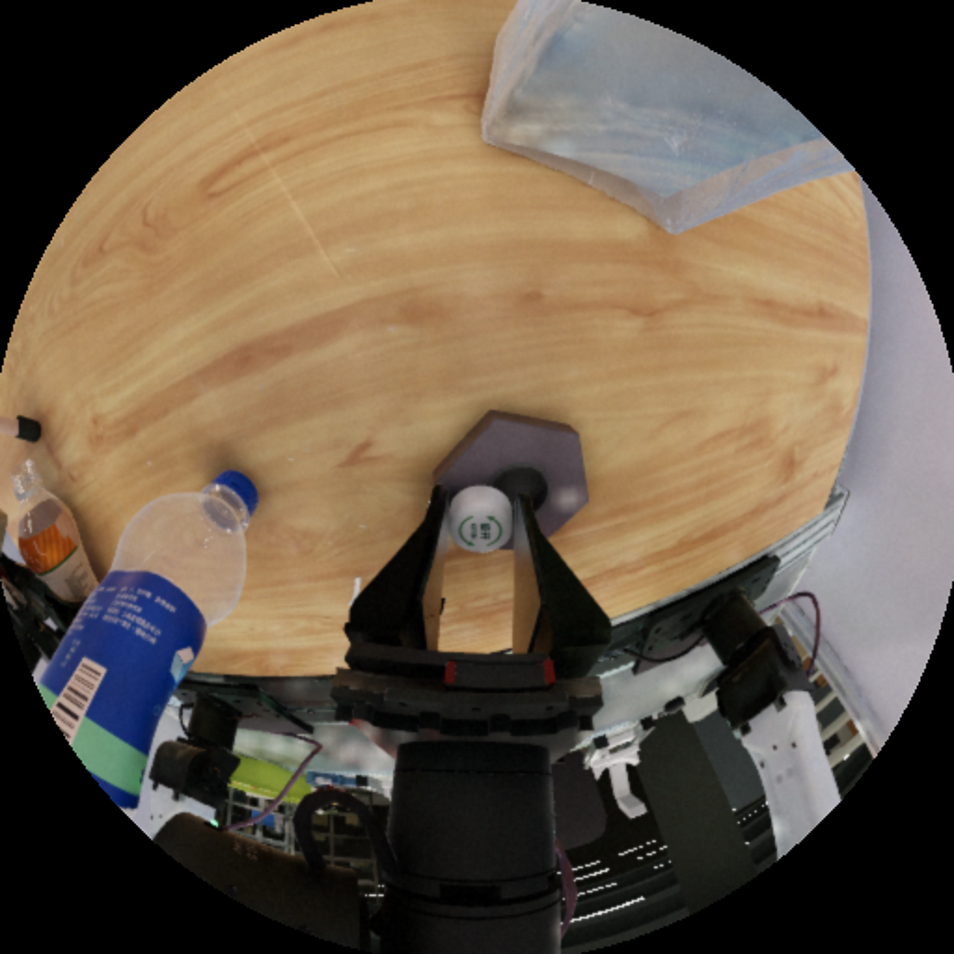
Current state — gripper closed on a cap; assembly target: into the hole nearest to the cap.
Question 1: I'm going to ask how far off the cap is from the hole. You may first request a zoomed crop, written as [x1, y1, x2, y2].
[350, 380, 570, 600]
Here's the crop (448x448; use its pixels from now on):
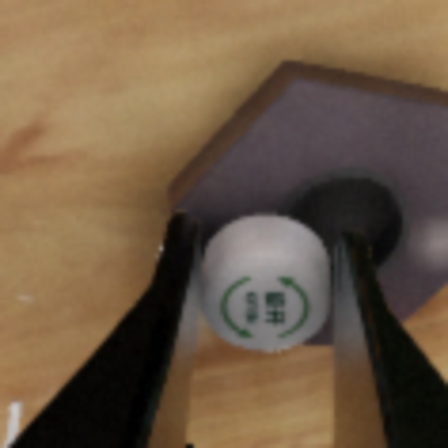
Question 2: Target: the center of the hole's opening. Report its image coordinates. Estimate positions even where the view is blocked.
(342, 233)
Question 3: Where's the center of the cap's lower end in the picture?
(265, 266)
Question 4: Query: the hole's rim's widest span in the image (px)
127
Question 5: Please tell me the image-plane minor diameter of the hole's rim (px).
102
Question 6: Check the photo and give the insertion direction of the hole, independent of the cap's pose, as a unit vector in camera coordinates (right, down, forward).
[-0.15, -0.49, 0.86]
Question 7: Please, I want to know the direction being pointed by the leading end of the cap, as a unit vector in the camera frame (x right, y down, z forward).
[0.02, -0.54, 0.84]
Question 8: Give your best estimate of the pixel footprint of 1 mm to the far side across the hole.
3.3
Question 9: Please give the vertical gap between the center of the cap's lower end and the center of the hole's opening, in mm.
4.0
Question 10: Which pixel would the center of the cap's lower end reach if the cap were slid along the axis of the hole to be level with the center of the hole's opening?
(263, 257)
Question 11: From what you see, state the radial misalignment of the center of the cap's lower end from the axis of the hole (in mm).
20.4
